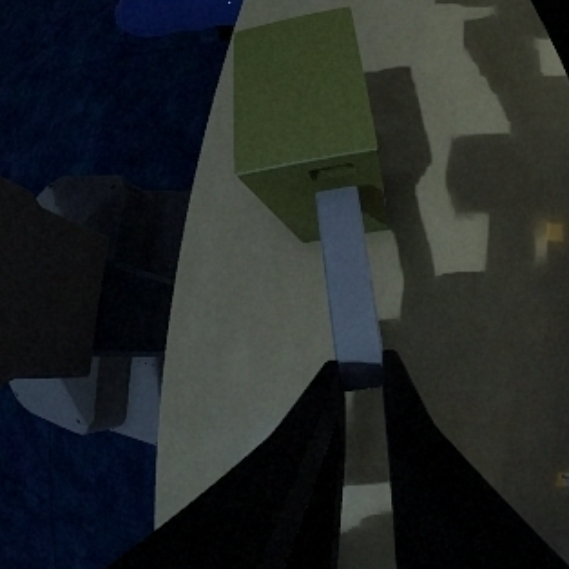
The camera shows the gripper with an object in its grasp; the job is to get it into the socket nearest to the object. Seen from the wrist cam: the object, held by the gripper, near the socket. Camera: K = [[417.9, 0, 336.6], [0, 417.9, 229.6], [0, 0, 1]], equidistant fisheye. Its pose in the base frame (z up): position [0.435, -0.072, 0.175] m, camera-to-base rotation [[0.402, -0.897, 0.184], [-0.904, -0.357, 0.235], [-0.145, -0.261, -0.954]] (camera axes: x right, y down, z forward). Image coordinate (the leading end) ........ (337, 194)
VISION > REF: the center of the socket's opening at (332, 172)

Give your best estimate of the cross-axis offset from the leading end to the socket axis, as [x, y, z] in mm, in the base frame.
[-0.1, 0.2, 2.8]
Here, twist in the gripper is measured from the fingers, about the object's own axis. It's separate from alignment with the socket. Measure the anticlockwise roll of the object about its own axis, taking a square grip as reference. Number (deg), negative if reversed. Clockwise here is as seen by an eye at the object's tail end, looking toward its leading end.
-2
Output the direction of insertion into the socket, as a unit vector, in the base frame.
[0.86, 0.51, 0.00]
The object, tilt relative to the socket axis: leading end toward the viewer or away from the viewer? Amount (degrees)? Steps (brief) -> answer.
If it were straight, the object would be seen about 69° from end-on
It's seen about 62° from end-on
Its tail end leans 69 - 62 = 7° toward the viewer, so its leading end points away from the viewer
So: 7° away
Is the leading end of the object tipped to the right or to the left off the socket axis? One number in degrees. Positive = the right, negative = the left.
-1
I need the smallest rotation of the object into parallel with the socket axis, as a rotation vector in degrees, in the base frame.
[3, -6, -1]
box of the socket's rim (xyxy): [306, 162, 356, 180]
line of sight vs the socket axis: 66°
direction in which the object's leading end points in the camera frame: [-0.12, -0.91, 0.39]
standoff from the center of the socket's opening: 5.6 mm
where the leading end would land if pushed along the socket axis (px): (334, 175)
